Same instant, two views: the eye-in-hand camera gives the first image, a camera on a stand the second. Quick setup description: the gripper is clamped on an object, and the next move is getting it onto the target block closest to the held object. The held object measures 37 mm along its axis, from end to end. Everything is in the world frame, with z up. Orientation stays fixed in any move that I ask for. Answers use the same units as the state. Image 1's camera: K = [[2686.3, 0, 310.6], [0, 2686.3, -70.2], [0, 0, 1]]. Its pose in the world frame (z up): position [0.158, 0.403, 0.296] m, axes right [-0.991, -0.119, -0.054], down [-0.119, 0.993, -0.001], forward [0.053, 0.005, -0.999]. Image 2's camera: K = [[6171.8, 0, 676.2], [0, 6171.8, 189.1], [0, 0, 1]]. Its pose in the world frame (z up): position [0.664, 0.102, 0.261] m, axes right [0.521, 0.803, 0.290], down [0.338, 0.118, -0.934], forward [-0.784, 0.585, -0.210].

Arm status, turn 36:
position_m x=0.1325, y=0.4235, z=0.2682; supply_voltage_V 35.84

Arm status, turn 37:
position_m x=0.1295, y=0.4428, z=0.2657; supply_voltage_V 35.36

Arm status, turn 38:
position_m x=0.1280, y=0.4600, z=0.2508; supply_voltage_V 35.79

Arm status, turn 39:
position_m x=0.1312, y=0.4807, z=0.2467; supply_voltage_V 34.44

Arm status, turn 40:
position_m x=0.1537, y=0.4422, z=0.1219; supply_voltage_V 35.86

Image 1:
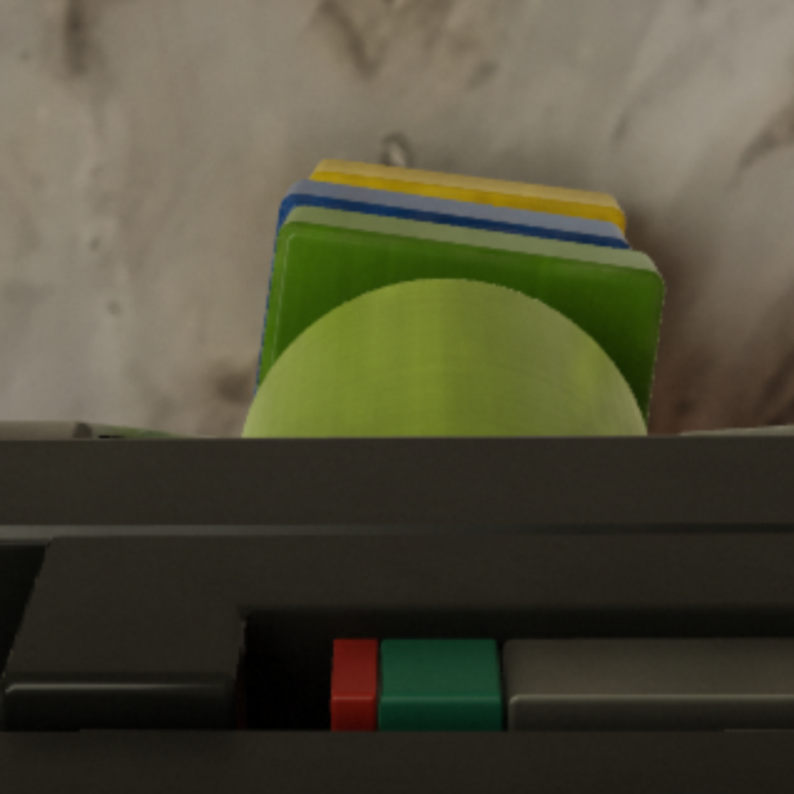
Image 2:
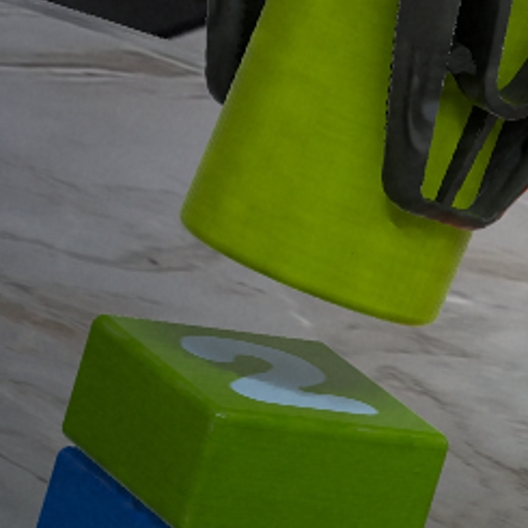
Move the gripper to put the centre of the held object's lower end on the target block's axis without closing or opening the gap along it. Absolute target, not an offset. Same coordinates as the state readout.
x=0.1536, y=0.4420, z=0.1219
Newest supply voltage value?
35.86 V
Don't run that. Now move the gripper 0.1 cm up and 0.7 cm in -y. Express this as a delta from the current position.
x=0.0000, y=-0.0070, z=0.0010
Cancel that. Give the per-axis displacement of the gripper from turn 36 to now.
x=0.0212, y=0.0187, z=-0.1463
